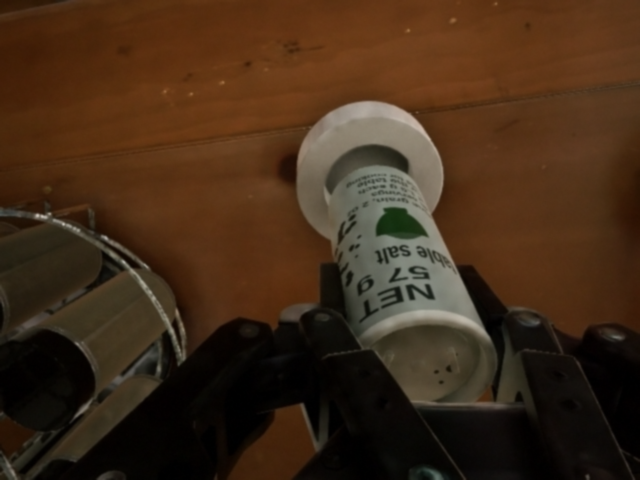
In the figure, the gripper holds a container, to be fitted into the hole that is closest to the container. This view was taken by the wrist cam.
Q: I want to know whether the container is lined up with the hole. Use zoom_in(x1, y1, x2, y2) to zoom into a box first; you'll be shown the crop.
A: zoom_in(170, 100, 520, 450)
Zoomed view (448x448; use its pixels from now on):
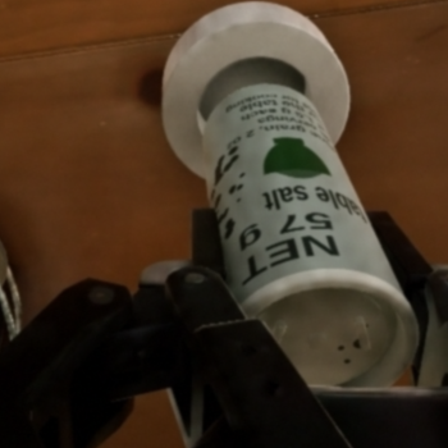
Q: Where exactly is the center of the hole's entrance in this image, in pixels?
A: (255, 112)
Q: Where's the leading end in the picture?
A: (262, 137)
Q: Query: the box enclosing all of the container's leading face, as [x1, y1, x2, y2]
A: [202, 82, 321, 187]
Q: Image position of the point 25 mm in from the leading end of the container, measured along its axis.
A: (272, 176)
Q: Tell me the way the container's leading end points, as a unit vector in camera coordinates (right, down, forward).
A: [-0.03, -0.53, 0.85]
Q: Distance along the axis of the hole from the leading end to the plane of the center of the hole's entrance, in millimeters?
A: 15.8 mm
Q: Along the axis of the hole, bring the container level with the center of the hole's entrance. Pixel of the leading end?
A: (256, 116)
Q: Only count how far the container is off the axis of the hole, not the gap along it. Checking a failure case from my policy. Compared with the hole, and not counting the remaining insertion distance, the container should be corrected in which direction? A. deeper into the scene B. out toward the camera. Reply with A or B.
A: B
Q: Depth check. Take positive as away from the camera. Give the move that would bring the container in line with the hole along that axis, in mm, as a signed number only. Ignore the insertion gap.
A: -1.8
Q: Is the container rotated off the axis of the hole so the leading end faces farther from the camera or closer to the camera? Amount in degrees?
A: 0 degrees
